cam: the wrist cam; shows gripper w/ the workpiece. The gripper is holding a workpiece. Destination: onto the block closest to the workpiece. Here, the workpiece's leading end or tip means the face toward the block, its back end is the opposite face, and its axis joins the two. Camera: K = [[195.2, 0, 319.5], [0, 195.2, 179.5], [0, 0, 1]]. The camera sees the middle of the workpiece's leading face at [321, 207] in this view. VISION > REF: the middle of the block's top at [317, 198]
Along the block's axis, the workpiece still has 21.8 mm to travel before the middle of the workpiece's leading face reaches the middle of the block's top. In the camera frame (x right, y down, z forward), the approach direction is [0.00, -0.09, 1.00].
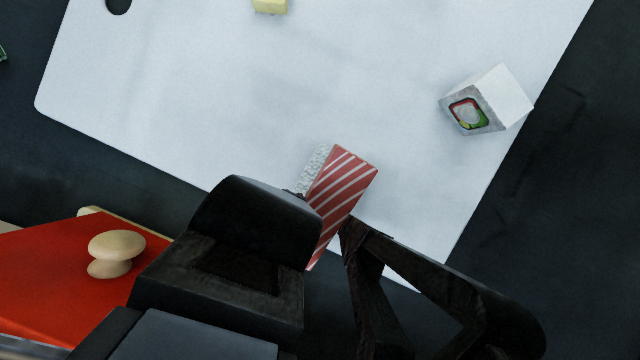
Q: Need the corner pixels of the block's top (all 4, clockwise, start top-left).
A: [318, 141], [365, 168], [316, 252], [270, 227]
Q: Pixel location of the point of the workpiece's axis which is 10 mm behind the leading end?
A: [322, 216]
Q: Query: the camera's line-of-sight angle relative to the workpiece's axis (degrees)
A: 28°
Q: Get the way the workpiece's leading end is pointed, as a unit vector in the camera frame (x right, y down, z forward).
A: [-0.04, -0.34, 0.94]
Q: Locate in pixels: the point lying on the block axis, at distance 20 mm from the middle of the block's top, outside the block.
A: [317, 204]
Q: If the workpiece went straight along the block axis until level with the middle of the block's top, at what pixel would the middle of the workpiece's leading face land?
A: [321, 200]
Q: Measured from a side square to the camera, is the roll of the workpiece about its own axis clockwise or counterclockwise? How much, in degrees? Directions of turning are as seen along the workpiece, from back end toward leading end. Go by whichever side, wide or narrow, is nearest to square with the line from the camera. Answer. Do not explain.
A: Clockwise, 34°
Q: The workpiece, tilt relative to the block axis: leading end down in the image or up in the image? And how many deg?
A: Up, 15°
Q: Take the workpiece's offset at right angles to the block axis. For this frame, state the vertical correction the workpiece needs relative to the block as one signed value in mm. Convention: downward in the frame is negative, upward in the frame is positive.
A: +1.6 mm
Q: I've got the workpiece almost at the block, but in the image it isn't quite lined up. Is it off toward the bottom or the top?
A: bottom
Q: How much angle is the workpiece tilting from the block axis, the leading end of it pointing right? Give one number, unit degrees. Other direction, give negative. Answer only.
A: -2
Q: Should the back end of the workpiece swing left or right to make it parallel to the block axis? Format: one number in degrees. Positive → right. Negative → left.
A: -2
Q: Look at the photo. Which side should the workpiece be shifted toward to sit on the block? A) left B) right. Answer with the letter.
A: A
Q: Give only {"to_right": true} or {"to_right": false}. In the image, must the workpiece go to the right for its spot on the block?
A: {"to_right": false}
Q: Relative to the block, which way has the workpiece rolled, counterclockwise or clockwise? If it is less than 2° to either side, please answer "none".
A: none
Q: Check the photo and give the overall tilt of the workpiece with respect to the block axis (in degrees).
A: 15°
